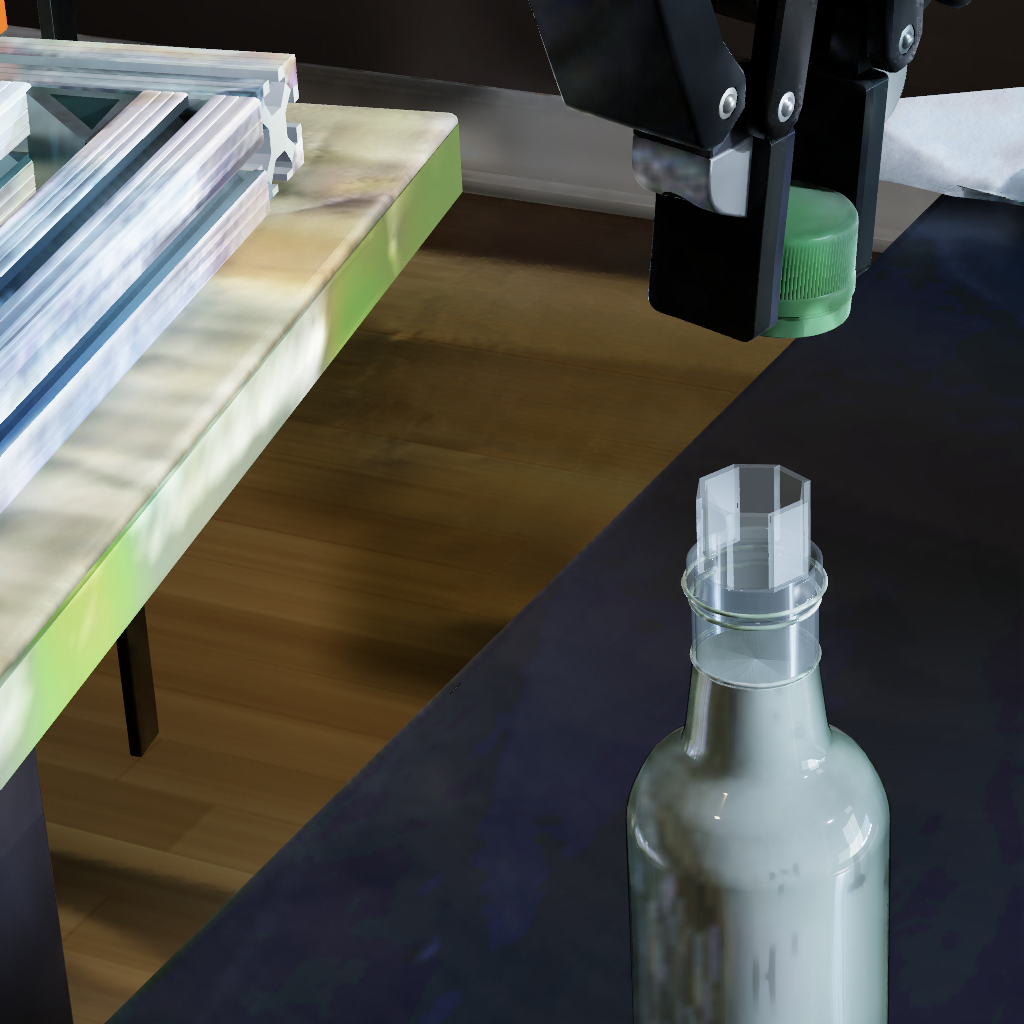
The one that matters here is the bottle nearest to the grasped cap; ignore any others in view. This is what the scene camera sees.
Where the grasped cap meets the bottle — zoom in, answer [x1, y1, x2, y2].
[580, 220, 1020, 660]
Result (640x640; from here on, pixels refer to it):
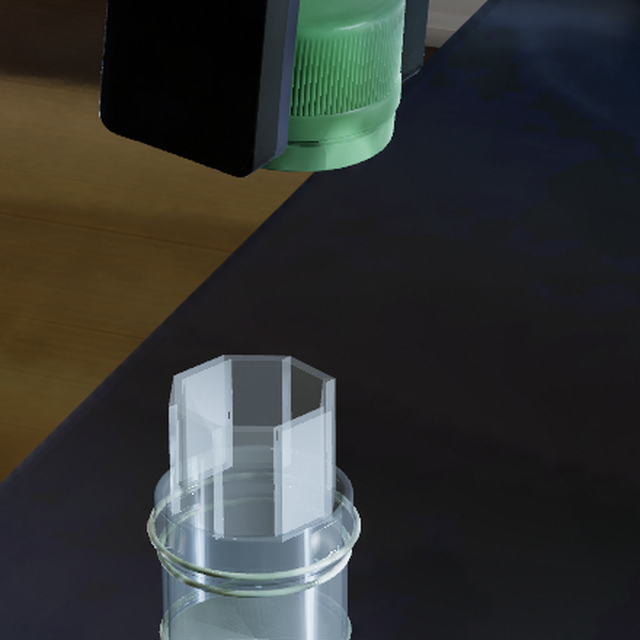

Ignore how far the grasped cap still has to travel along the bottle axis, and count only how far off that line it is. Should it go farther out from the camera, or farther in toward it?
Farther in toward the camera, 10.8 mm.

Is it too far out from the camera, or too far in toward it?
Too far out from the camera, 10.8 mm.

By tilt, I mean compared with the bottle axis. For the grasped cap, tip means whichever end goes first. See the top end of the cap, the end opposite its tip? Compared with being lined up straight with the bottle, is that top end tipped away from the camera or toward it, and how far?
Toward the camera, 2 degrees.

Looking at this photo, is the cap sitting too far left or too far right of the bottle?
It's sitting too far right.

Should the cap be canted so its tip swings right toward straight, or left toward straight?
Right

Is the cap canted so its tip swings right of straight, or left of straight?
Left

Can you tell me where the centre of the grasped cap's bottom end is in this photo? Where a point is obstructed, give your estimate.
(287, 124)

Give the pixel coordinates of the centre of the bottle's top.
(252, 392)

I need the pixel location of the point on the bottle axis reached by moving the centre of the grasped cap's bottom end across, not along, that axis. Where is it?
(249, 163)
